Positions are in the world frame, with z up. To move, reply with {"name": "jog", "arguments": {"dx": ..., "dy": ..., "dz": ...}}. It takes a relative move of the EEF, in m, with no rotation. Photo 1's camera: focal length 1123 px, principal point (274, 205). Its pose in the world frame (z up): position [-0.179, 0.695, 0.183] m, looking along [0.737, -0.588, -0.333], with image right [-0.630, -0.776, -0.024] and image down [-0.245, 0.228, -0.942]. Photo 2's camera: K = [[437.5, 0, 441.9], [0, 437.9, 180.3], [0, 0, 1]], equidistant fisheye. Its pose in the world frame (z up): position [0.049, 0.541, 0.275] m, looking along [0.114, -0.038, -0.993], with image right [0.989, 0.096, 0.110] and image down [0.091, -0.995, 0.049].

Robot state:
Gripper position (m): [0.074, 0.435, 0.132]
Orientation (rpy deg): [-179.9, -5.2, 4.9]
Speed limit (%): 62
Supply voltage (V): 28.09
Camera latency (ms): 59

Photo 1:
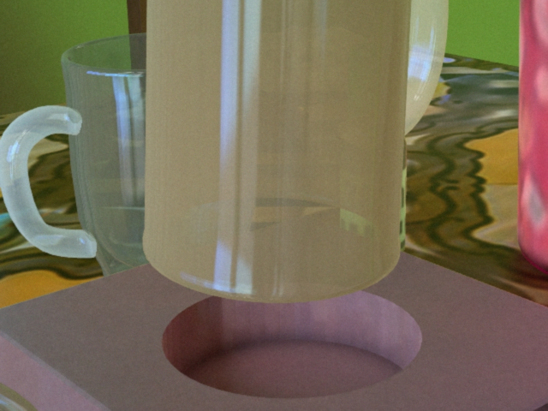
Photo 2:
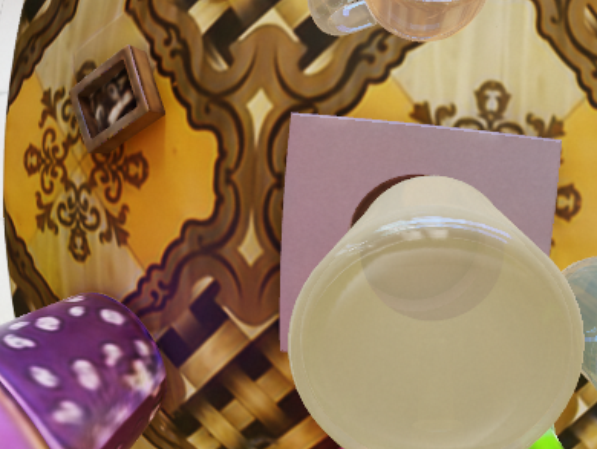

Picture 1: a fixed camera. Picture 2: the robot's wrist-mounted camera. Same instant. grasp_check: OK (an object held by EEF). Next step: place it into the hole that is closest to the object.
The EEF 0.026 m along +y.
{"name": "jog", "arguments": {"dx": 0.000, "dy": 0.026, "dz": 0.000}}
